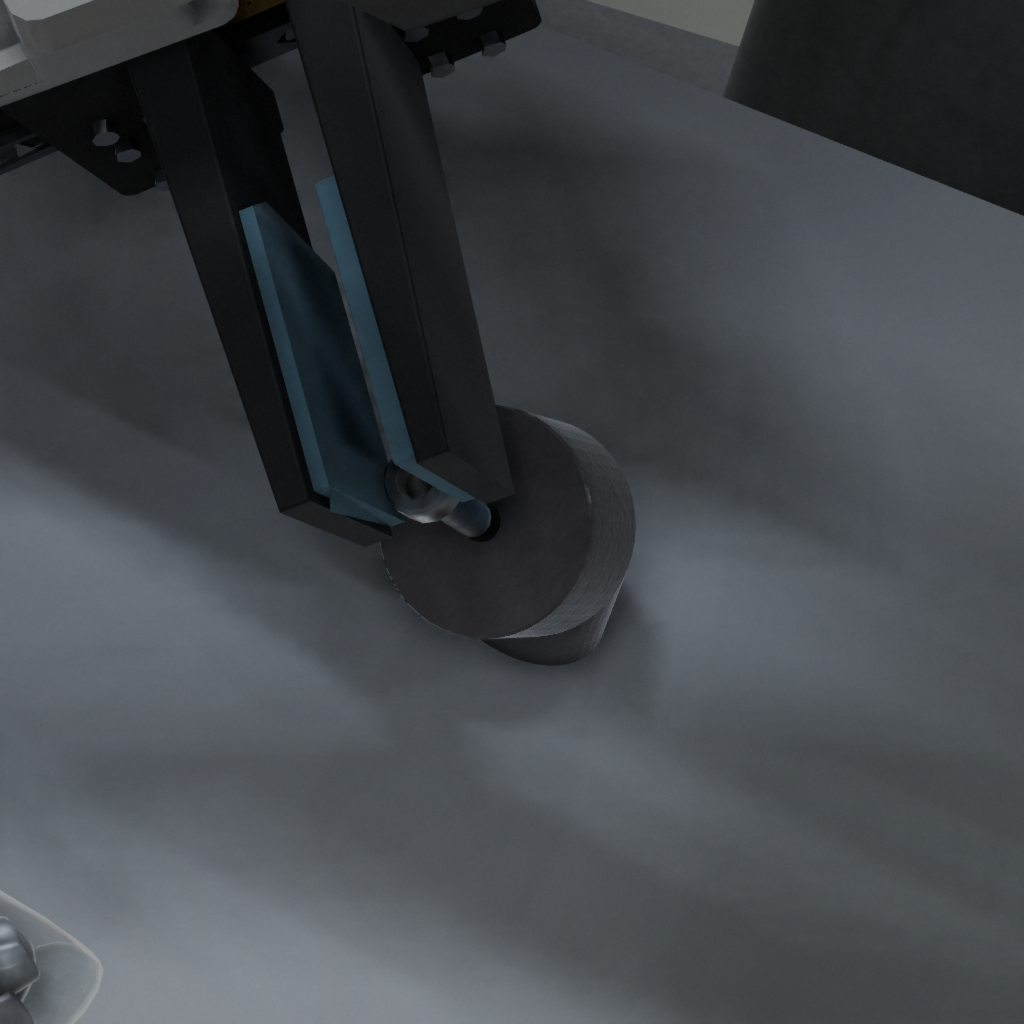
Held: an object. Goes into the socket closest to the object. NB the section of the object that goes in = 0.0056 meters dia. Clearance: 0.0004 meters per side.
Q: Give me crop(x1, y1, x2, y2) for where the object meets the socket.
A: crop(340, 390, 530, 580)
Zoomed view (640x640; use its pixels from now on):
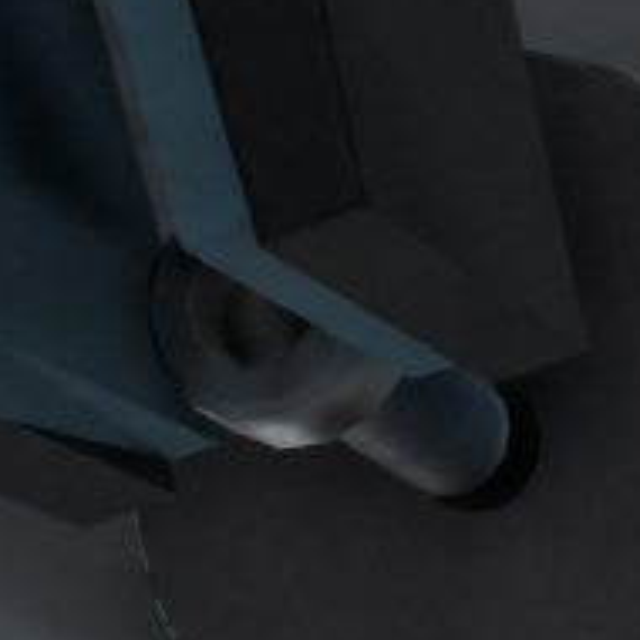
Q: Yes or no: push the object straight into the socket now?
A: No. Swing the object's tail end 10° toward the bottom of the picture and 6° further from the camera, pivoting on its leading end. Then guide it straight in.
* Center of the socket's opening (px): [475, 442]
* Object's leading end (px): [452, 436]
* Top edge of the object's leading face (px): [463, 374]
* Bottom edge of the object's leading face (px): [441, 498]
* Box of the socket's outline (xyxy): [409, 371, 540, 512]
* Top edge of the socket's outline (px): [483, 370]
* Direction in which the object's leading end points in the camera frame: [0.28, 0.21, 0.94]
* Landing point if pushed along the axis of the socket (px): [473, 438]
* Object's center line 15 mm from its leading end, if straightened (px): [301, 418]
